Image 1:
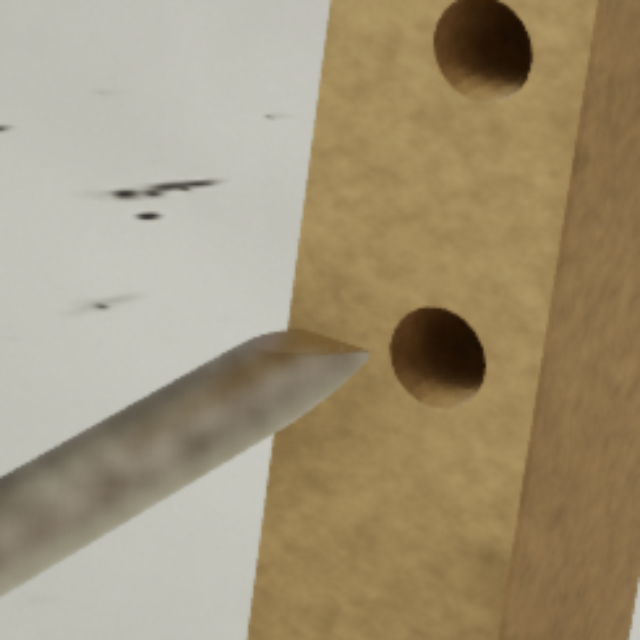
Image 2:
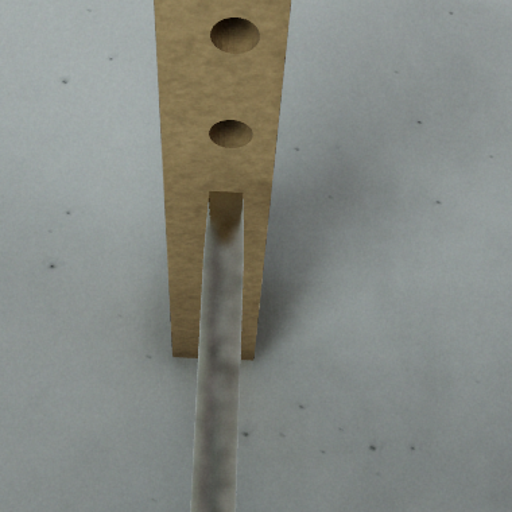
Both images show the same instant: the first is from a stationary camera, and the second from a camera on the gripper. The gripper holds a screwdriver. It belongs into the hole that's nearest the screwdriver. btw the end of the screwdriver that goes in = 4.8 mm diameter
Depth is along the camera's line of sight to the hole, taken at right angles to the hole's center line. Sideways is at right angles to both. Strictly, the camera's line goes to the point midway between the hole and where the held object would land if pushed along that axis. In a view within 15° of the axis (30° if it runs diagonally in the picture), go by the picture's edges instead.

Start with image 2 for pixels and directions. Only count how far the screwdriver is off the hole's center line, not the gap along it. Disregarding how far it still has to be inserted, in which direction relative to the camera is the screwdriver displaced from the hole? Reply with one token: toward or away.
toward
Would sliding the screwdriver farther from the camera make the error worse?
No
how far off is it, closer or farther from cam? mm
closer, 4.6 mm
